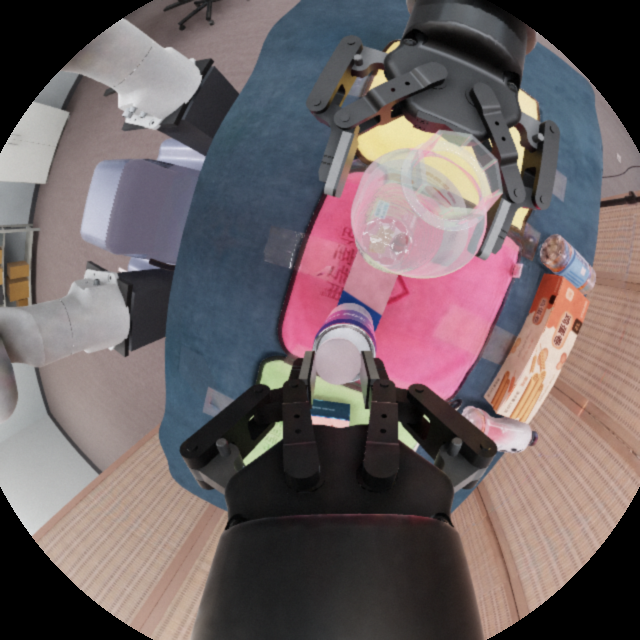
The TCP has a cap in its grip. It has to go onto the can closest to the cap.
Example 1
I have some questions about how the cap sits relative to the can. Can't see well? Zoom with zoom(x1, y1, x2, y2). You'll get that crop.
zoom(270, 290, 400, 420)
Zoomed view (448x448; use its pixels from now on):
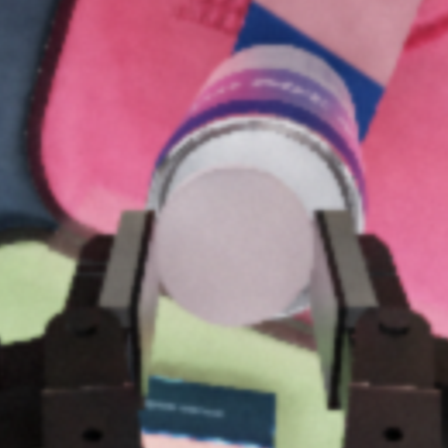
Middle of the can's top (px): [254, 219]
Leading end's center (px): [232, 238]
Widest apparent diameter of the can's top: 184 px
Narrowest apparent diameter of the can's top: 171 px
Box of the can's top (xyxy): [162, 130, 346, 302]
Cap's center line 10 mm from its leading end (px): [234, 245]
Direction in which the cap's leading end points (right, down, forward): [0.03, 0.02, 1.00]
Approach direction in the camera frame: [0.17, -0.22, 0.96]
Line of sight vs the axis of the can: 21°
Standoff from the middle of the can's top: 17.9 mm
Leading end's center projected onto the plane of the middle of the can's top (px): [239, 210]
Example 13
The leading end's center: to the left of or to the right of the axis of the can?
Left
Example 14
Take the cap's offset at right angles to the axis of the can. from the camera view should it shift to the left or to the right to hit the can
to the right
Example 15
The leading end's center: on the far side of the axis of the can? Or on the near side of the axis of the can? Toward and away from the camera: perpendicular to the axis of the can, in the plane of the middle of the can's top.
Near side
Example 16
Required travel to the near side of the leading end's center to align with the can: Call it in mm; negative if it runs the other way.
-1.4
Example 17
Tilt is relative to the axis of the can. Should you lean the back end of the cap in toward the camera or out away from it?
away
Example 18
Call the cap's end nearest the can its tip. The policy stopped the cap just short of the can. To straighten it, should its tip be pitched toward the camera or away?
Its tip should be pitched toward the camera.
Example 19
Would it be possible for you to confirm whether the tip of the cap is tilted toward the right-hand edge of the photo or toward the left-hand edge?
It is tilted toward the left-hand edge.
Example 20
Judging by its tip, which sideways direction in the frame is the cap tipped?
Left
